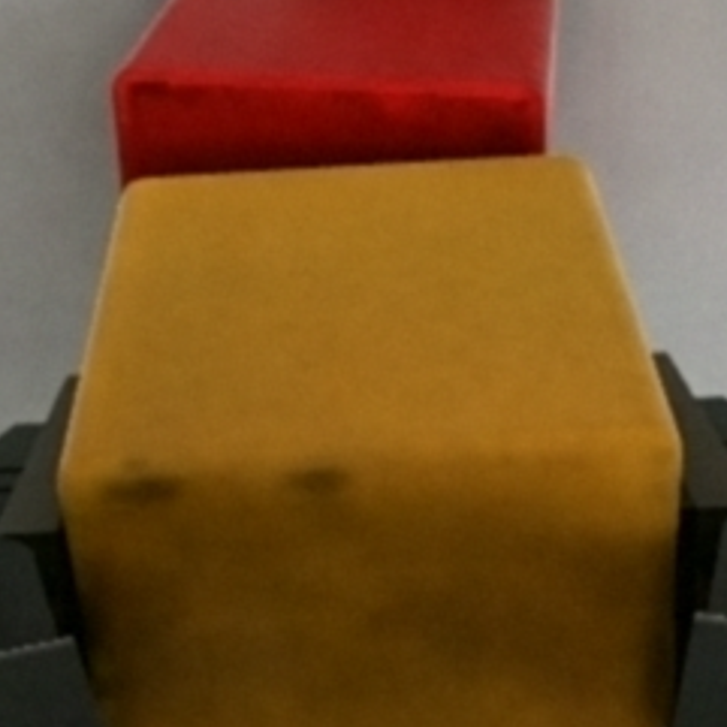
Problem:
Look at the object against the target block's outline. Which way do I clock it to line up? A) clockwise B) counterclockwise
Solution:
A

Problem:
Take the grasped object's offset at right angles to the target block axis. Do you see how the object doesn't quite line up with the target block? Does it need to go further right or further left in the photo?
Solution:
It needs to go further left.

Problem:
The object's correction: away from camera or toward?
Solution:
Toward the camera.

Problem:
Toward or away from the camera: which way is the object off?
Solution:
Away from the camera

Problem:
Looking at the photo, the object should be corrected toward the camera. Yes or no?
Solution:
Yes

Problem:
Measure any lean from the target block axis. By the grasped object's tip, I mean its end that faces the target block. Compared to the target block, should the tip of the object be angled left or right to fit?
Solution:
Right.

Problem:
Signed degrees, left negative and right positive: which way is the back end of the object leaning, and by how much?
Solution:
+9.8°

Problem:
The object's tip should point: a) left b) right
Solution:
b
